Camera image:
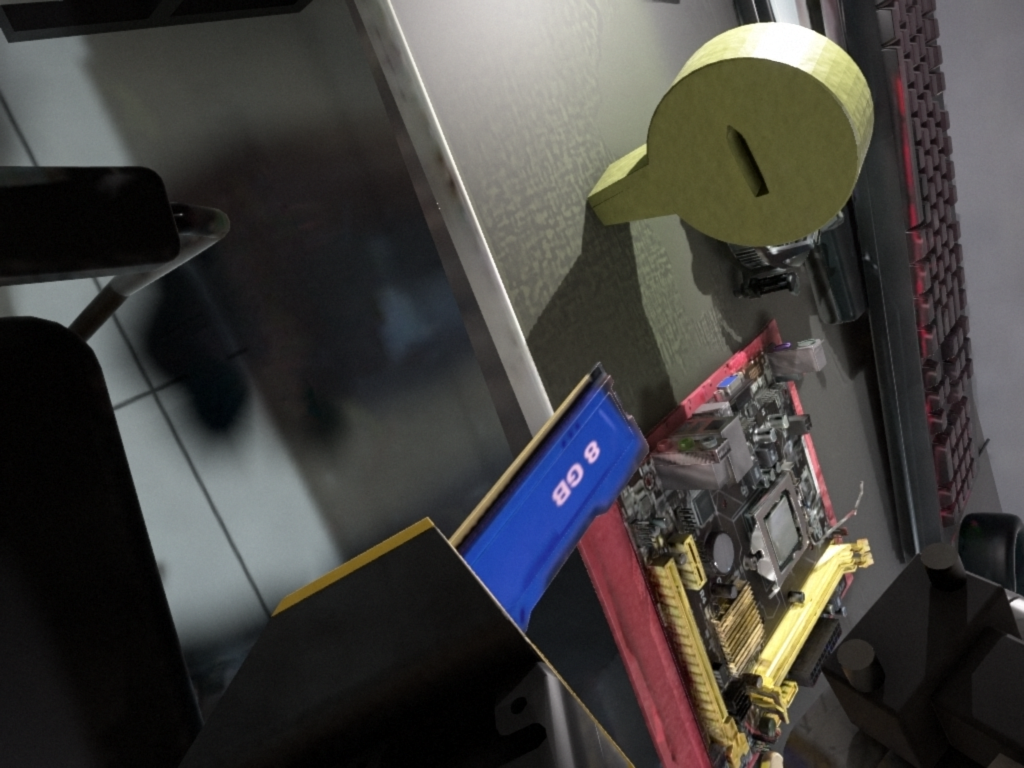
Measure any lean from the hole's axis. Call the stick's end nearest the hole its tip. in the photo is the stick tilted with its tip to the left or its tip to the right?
right

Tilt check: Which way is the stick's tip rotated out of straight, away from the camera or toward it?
The tip is rotated 3° away from the camera.

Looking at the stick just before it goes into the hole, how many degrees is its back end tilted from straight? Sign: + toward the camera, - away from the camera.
+3°

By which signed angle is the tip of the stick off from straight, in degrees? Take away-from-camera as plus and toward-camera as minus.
+3°
